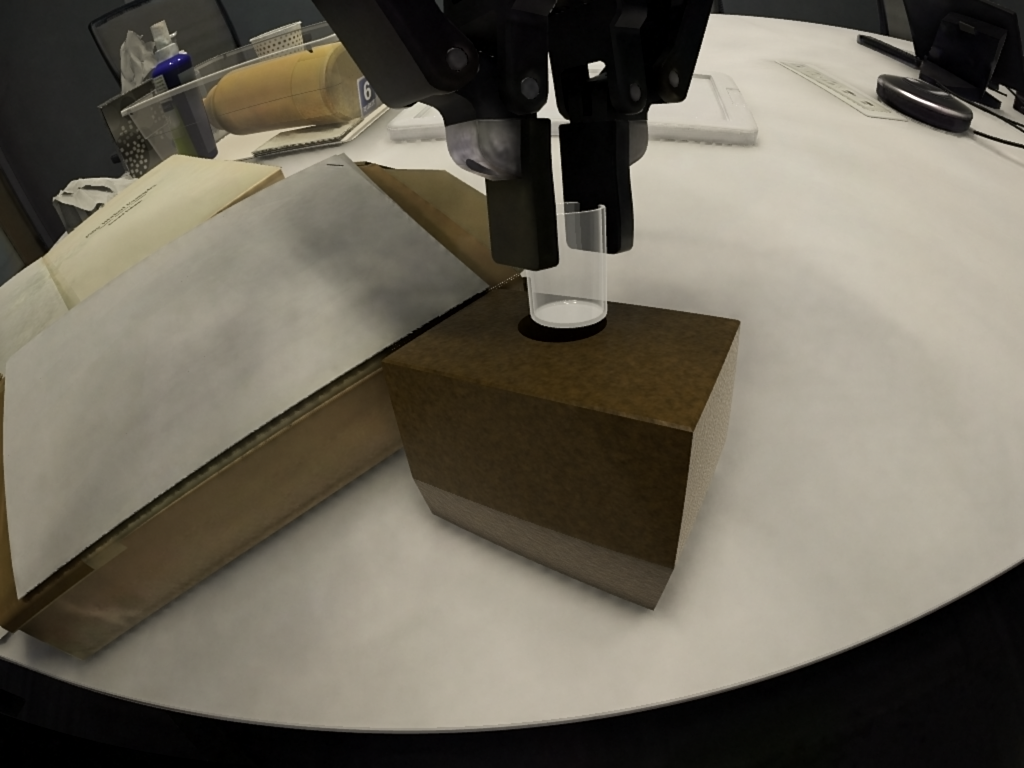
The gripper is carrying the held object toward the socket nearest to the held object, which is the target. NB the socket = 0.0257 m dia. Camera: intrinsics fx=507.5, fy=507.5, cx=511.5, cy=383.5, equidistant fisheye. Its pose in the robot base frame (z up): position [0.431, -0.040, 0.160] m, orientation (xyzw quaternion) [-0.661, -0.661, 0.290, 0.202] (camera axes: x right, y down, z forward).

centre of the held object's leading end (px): [568, 315]
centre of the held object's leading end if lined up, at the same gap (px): [561, 317]

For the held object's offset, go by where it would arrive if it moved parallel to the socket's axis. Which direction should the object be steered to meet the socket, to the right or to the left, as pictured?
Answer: It should be steered to the left.

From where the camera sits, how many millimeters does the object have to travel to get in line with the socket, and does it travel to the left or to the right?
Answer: 2.1 mm, to the left

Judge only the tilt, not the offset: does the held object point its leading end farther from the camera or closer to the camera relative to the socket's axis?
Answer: closer

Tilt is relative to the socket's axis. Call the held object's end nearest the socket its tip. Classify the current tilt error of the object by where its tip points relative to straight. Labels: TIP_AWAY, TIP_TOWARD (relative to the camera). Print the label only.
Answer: TIP_TOWARD

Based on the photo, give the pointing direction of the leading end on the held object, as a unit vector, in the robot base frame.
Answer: [0.37, 0.00, -0.93]
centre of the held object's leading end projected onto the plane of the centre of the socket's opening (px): [569, 320]
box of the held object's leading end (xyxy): [531, 303, 607, 329]
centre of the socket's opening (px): [562, 322]

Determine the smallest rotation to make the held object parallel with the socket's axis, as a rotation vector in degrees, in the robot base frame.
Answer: [1, 3, 0]

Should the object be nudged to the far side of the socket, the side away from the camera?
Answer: No

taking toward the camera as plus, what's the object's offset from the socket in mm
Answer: -1.3 mm
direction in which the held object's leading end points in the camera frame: [0.09, 0.89, 0.45]
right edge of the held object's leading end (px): [607, 313]
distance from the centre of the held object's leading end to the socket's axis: 2.5 mm
